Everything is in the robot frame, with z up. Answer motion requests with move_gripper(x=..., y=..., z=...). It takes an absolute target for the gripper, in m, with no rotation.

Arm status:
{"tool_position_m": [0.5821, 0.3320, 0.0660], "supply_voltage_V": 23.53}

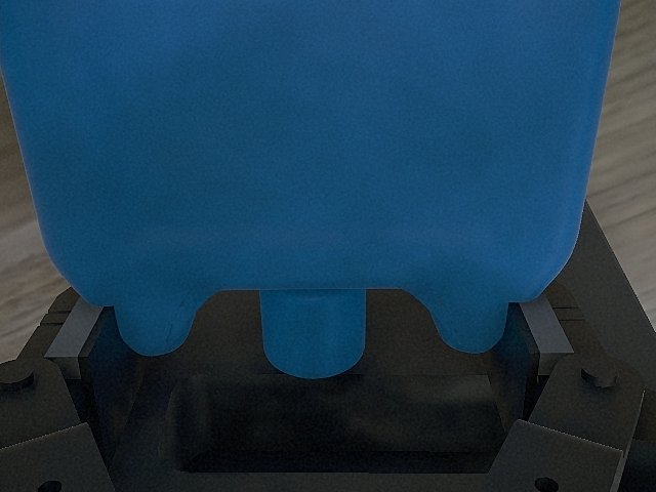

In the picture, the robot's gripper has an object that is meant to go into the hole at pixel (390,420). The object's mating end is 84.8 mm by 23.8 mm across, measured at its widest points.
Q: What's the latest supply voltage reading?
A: 23.53 V
